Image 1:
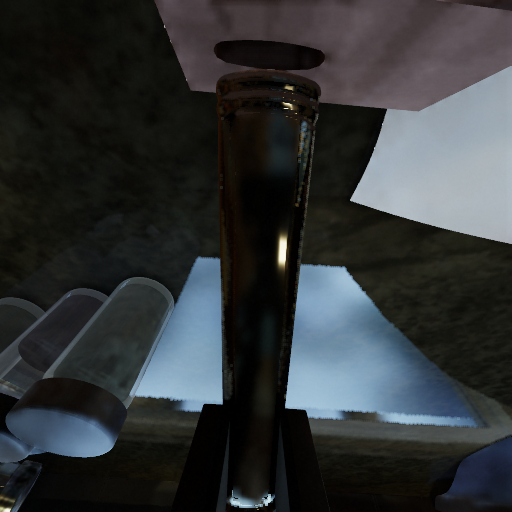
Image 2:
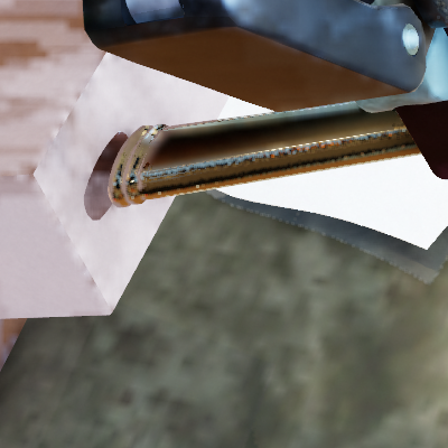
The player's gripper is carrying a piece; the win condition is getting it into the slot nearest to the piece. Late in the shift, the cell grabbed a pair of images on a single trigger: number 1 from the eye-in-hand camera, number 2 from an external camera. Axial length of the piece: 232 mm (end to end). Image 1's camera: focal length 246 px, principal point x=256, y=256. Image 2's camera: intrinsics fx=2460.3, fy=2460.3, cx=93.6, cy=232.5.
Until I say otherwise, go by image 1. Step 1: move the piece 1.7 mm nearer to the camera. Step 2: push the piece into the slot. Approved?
Not yet. That move goes the wrong way. Swing the piece's tail end 4° further from the camera, pivoting on its leading end. Shift the piece 1.7 mm further from the camera. Then slide it straight in.
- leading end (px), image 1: x=269, y=76
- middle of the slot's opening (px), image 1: x=269, y=56
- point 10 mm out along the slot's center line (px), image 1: x=266, y=110
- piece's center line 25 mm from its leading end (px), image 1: x=263, y=203
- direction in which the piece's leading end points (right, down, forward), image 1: [0.04, -0.99, -0.14]
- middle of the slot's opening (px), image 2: x=108, y=176
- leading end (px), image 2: x=123, y=168
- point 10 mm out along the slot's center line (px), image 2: x=149, y=173
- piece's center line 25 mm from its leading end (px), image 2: x=225, y=152
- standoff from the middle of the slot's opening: 4.5 mm
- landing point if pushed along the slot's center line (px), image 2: x=105, y=169
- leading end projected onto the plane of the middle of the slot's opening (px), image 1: x=270, y=51
